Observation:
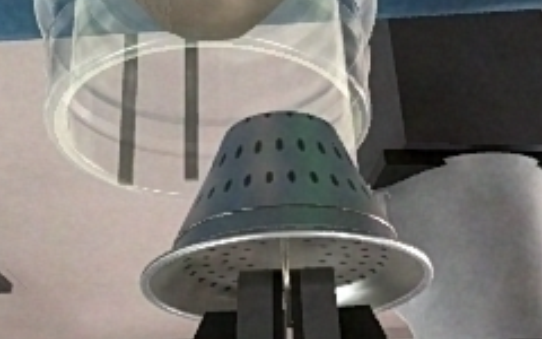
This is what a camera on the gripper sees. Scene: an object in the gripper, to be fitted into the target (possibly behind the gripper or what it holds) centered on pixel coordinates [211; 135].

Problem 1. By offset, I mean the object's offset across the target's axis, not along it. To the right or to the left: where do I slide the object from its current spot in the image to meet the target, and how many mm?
To the left, 12.0 mm

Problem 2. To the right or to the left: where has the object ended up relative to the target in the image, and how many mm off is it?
To the right, 12.0 mm

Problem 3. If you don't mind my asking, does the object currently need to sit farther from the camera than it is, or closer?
closer

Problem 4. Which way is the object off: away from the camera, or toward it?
away

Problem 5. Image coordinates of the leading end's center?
(280, 140)

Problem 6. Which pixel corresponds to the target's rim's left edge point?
(67, 141)

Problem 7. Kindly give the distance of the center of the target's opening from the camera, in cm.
12.9 cm

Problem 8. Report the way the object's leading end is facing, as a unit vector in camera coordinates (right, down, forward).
[-0.05, -0.90, 0.44]

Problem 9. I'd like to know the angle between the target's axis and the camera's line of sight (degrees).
60

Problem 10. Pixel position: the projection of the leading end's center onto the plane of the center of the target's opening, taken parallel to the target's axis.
(280, 139)

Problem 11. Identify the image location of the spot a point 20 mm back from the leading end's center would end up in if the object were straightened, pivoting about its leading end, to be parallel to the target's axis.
(287, 246)

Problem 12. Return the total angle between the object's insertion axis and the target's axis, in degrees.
1
